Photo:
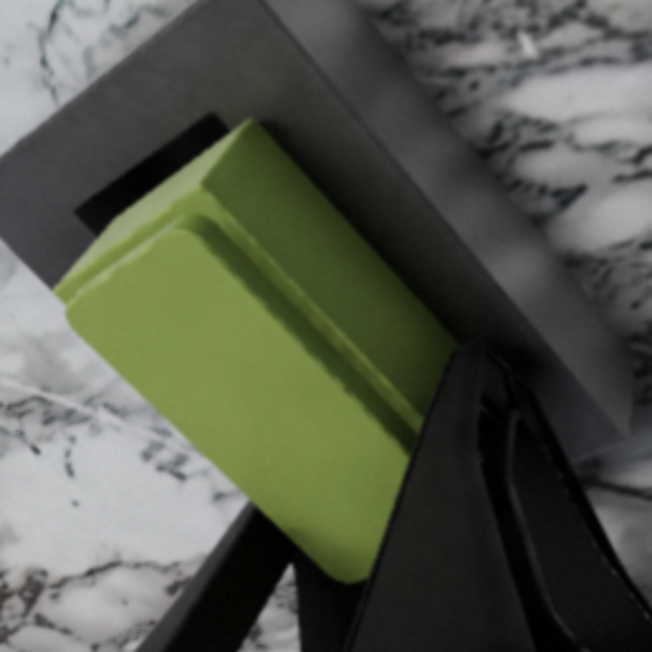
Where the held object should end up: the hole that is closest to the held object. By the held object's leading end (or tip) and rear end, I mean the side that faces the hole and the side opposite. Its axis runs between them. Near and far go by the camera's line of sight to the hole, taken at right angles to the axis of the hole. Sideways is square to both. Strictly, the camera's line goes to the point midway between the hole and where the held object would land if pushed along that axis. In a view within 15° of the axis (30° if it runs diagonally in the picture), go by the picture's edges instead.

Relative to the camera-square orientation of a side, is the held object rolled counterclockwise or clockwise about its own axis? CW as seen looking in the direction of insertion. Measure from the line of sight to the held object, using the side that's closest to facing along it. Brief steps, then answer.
Across its leading end, its midline runs from x=180, y=169 to x=450, y=454
Square to the camera, that would run from x=136, y=229 to x=505, y=407
So it's rolled about 27° clockwise
Final answer: Clockwise
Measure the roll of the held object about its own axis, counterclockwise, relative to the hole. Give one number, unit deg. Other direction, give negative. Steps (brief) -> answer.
Across its leading end, its midline runs from x=180, y=169 to x=450, y=454
Matched to the hole, that would run from x=183, y=167 to x=446, y=455
So it's rolled about 2° counterclockwise
Final answer: 2
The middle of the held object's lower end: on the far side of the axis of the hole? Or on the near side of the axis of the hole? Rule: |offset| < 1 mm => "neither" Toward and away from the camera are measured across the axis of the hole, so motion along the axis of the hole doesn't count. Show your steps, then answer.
Leading end at x=322, y=319, hole at x=277, y=314
Gap along the axis ≈ 1.8 mm
Pushed straight in, it lands at x=325, y=312
Its miss has a component of 24.4 px to the near side
Scale that way ≈ 4.82 px/mm
Offset = 24.4 / 4.82 = 5.1 mm
Final answer: Near side
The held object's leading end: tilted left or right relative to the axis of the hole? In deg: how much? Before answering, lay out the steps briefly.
Leading end at x=322, y=319
20 mm back along its center line: x=278, y=407
If it were straight, that would be at x=278, y=406
The difference has a component of 1.0 px right
At about 7.24 px/mm, that's 1.0 / 7.24 = 0.1 mm
Its rear end leans asin(0.1 / 20) = 0° that way
Final answer: 0°
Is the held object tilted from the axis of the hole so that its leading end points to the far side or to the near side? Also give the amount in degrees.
0°
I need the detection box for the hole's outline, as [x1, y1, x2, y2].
[72, 110, 480, 483]
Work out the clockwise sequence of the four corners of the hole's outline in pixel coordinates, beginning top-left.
x=72, y=211, x=212, y=110, x=480, y=417, x=331, y=483
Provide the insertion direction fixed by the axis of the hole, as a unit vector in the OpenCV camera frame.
[0.21, -0.48, 0.85]
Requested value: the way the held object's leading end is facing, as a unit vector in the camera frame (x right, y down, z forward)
[0.21, -0.49, 0.85]
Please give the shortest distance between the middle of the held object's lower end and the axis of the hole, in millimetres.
8.2 mm
